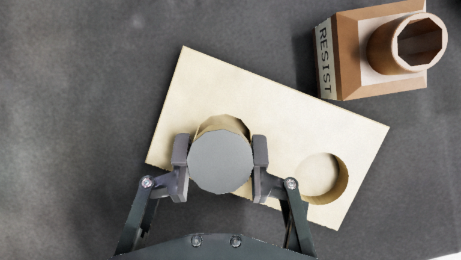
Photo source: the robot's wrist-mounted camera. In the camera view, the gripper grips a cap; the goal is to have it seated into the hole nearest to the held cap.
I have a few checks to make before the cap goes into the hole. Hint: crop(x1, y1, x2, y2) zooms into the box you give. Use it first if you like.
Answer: crop(170, 80, 290, 200)
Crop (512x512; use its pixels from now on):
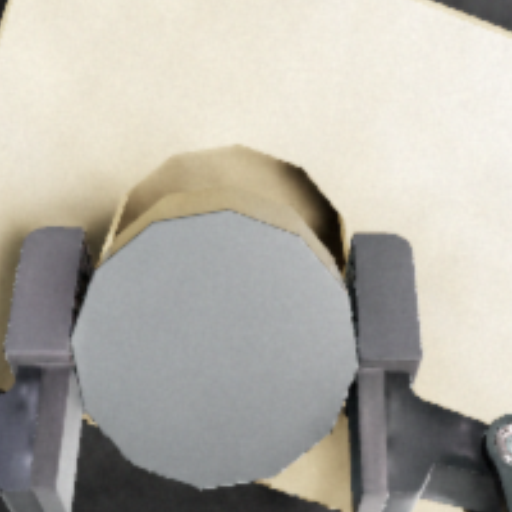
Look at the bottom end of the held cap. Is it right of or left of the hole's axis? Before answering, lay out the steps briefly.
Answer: Leading end at (219, 306), hole at (227, 270)
Gap along the axis ≈ 9.8 mm
Pushed straight in, it lands at (221, 289)
Its miss has a component of 5.6 px left
Scale that way ≈ 6.6 px/mm
Offset = 5.6 / 6.6 = 0.8 mm
Final answer: Left
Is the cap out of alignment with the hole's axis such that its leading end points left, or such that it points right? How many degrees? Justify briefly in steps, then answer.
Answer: Leading end at (219, 306)
20 mm back along its center line: (215, 347)
If it were straight, that would be at (213, 351)
The difference has a component of 1.7 px right
At about 8.15 px/mm, that's 1.7 / 8.15 = 0.2 mm
Its back end leans asin(0.2 / 20) = 1° that way, so its leading end points left
Final answer: 1° left
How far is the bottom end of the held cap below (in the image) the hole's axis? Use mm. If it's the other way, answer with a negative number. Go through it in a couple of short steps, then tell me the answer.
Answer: Leading end at (219, 306), hole at (227, 270)
Gap along the axis ≈ 9.8 mm
Pushed straight in, it lands at (221, 289)
Its miss has a component of 18.7 px down in the image
Scale that way ≈ 6.45 px/mm
Offset = 18.7 / 6.45 = 2.9 mm
Final answer: +2.9
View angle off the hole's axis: 14°
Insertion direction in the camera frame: [0.00, -0.18, 0.98]
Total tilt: 1°
